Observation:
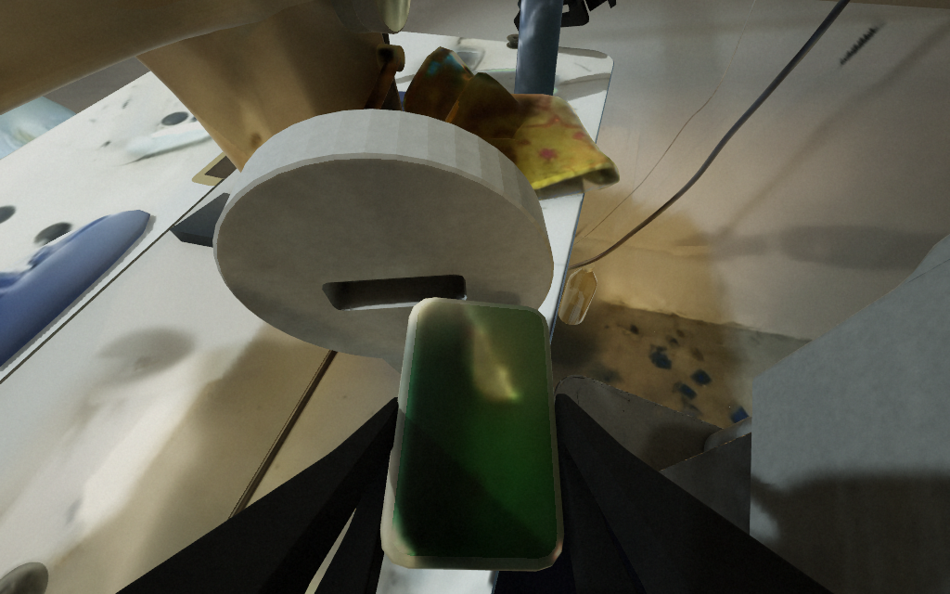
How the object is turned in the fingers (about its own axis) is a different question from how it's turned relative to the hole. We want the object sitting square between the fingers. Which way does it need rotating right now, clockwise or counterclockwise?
It needs rotating counterclockwise, by 9°.
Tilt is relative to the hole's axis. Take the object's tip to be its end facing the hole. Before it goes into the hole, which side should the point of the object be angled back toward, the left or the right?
It should be angled back toward the left.
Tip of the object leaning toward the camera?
Yes
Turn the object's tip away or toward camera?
away
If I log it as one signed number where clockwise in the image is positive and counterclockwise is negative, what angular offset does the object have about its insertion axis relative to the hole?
10°
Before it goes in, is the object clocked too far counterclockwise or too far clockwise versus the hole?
clockwise
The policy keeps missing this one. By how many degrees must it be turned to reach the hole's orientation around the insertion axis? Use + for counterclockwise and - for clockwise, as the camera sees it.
10°
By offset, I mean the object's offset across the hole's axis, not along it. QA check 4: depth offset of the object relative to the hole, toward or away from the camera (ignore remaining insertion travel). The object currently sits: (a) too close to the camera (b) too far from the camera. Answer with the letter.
a
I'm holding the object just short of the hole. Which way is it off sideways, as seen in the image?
Right.
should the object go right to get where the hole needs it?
no
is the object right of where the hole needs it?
yes
